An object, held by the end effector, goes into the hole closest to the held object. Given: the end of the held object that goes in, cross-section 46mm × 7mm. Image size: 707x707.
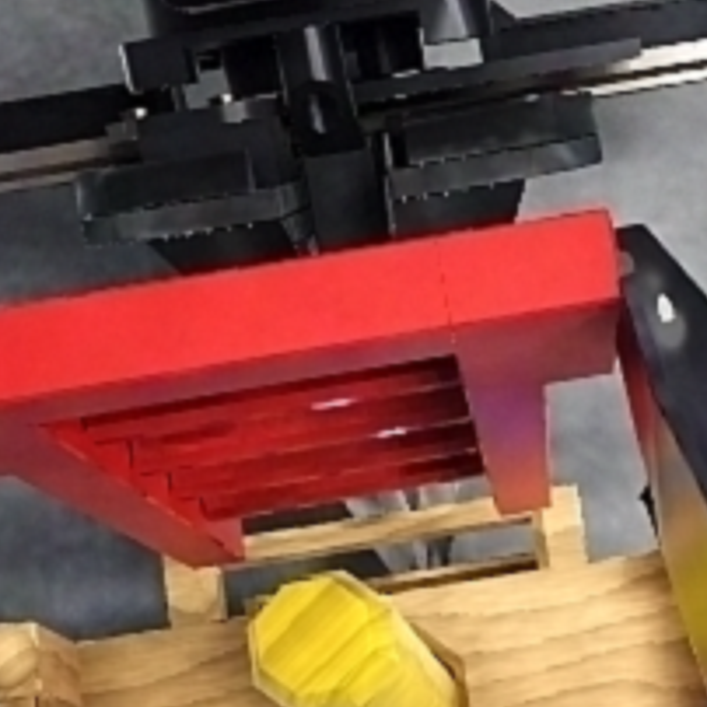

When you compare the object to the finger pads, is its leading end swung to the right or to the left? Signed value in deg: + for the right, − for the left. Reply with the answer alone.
-1
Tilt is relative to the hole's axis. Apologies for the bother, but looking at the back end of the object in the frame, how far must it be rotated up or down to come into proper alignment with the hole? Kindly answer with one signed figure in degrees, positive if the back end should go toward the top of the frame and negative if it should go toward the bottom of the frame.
+6°
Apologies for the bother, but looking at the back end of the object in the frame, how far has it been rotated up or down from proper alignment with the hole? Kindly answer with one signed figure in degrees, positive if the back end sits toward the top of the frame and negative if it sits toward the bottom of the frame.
-6°
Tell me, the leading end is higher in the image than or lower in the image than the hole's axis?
Lower
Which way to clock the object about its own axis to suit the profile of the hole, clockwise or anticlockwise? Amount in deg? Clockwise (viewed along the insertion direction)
Clockwise, 1°
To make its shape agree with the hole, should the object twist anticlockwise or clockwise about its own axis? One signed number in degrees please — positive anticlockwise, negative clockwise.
-1
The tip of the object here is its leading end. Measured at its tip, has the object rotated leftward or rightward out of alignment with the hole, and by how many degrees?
Leftward, 4°
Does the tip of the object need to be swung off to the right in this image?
Yes.
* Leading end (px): x=372, y=517
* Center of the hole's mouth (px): x=373, y=562
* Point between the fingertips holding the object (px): x=245, y=360
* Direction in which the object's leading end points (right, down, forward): [-0.03, 0.11, 0.99]
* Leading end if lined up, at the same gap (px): x=333, y=511
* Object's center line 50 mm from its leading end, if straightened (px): x=287, y=396
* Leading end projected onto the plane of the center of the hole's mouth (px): x=407, y=567
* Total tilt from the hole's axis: 7°
